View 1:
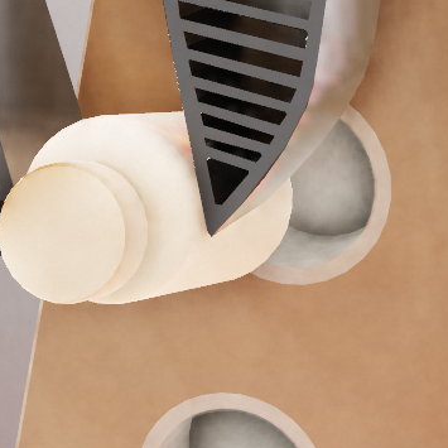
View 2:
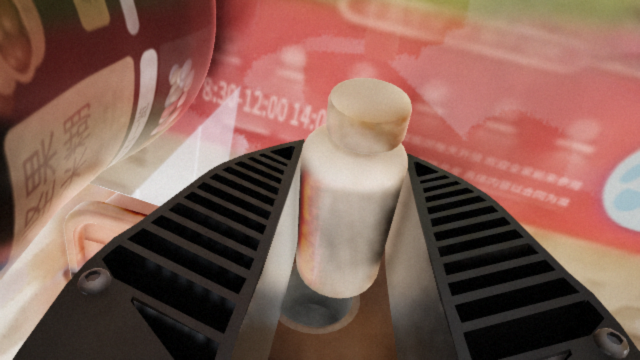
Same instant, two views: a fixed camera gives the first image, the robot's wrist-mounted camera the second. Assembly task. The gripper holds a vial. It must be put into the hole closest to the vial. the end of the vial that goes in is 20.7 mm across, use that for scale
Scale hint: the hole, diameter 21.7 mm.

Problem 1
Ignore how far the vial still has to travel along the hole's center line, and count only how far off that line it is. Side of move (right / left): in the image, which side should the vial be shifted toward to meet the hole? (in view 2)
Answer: Left
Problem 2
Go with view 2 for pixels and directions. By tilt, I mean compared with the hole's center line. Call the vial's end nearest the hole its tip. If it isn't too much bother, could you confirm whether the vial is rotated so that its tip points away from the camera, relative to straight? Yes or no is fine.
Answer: Yes
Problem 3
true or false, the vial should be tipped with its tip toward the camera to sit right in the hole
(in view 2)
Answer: true
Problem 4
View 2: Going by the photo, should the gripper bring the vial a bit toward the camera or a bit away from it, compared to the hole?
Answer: A bit away from the camera, 3 mm.
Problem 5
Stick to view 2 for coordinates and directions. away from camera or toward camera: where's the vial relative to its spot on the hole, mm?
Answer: toward camera, 3 mm
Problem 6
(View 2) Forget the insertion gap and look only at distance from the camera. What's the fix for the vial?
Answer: Move it away from the camera.
